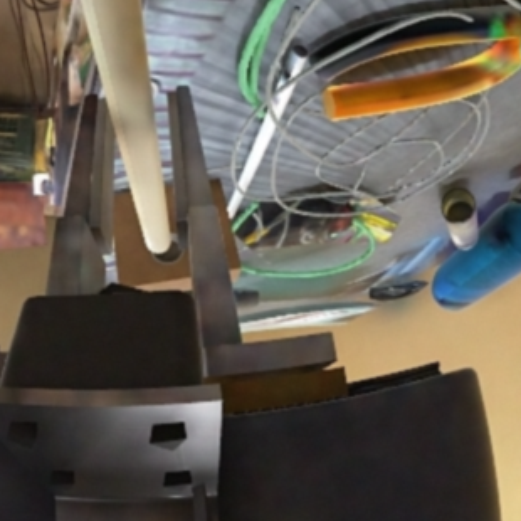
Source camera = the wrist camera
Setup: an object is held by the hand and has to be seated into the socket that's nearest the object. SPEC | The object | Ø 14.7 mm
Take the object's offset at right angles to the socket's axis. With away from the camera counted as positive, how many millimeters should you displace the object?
4.2 mm
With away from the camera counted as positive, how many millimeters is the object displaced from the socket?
-4.2 mm
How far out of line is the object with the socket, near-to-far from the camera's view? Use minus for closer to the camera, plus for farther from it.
-4.2 mm
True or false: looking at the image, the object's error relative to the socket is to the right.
False
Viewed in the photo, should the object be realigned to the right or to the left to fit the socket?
Right
